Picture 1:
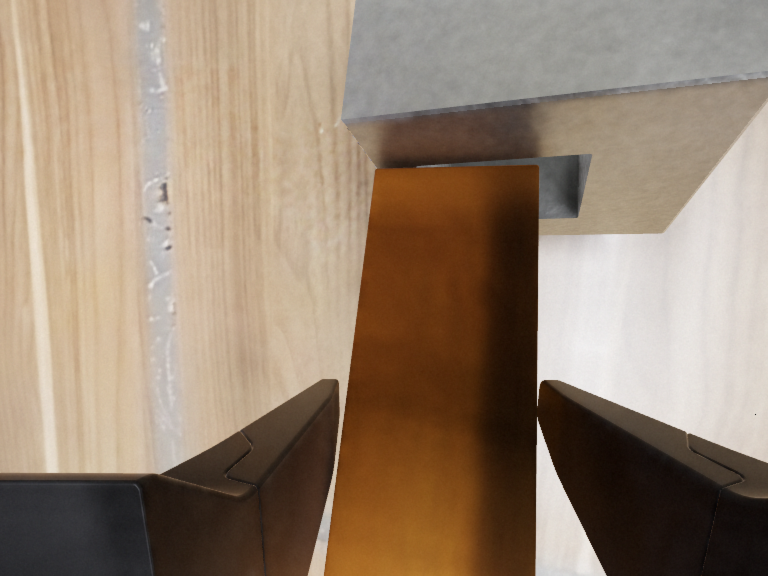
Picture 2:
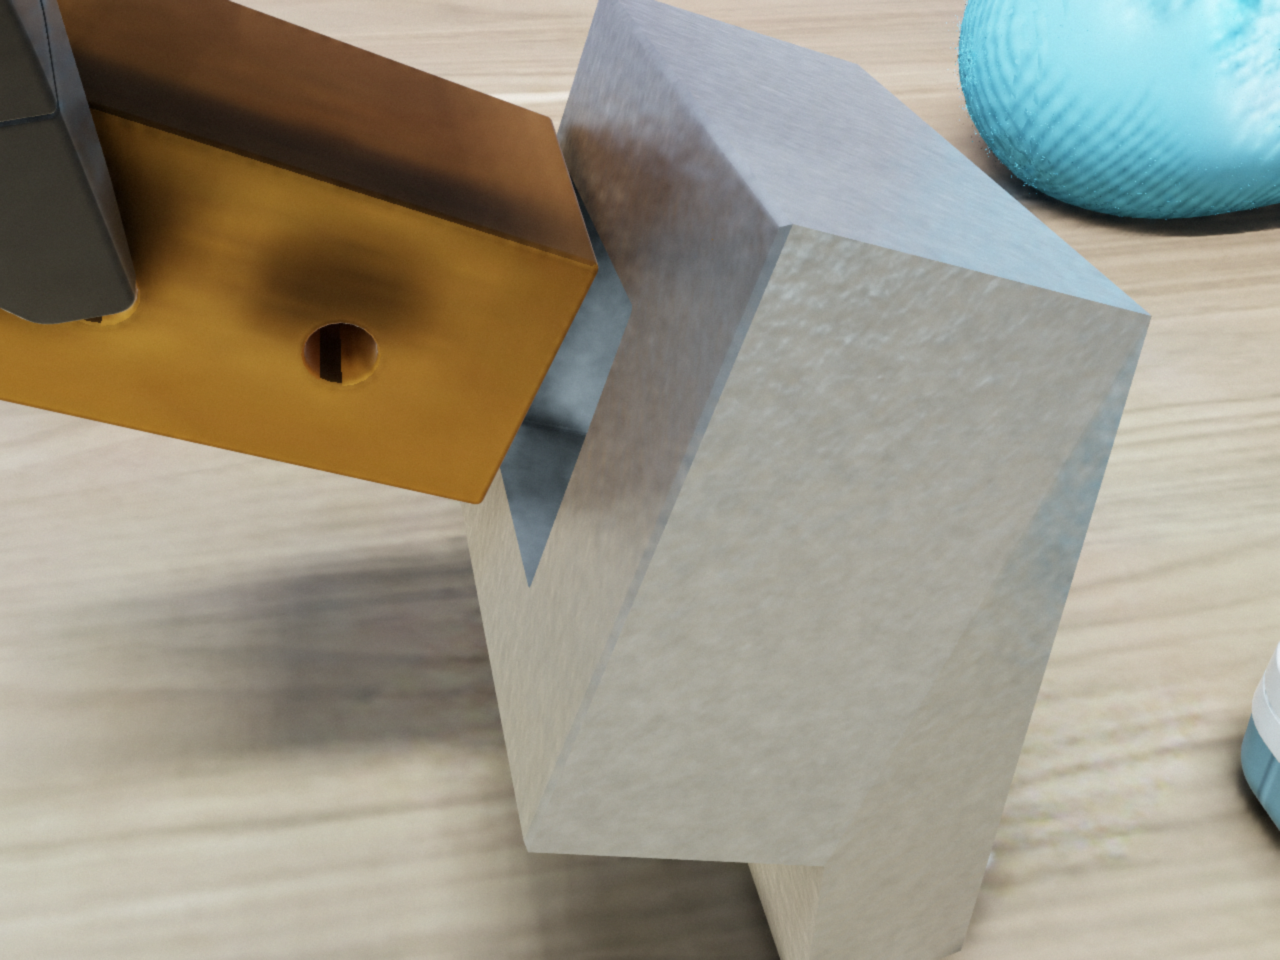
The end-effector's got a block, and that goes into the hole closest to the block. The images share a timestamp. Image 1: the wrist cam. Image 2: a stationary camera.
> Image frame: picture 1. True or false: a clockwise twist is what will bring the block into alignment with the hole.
False
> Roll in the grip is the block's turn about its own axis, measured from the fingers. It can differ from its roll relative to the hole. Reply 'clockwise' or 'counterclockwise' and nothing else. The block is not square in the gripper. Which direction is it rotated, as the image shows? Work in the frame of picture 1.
counterclockwise
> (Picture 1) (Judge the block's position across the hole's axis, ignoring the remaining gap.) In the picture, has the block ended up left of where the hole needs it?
Yes
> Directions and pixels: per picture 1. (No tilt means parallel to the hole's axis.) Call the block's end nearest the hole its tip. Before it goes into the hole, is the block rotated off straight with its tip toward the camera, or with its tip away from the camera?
It's rotated with its tip away from the camera.
